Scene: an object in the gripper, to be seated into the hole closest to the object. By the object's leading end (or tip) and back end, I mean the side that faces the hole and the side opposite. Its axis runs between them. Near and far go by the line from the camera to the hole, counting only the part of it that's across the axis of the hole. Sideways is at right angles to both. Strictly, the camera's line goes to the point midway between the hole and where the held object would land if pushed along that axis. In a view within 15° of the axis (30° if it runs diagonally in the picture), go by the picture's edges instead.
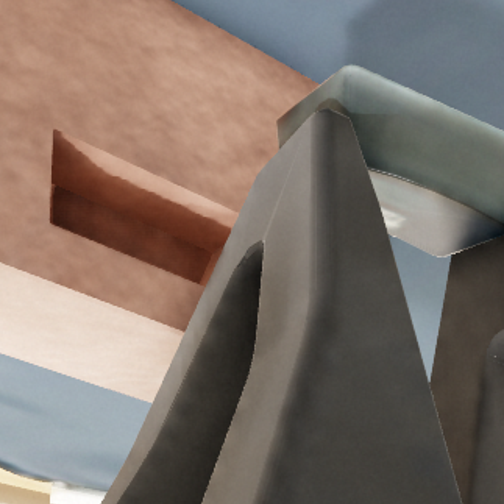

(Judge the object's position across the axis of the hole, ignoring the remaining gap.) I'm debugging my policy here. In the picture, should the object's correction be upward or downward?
Upward

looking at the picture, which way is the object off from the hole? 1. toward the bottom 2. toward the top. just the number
1

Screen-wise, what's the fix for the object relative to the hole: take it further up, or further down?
Take it further up on the screen.

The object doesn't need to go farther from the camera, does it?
No, it doesn't.

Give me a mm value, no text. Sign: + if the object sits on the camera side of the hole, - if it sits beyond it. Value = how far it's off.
-9.6

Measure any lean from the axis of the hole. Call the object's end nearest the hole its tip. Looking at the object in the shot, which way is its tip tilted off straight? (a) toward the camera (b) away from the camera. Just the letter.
b
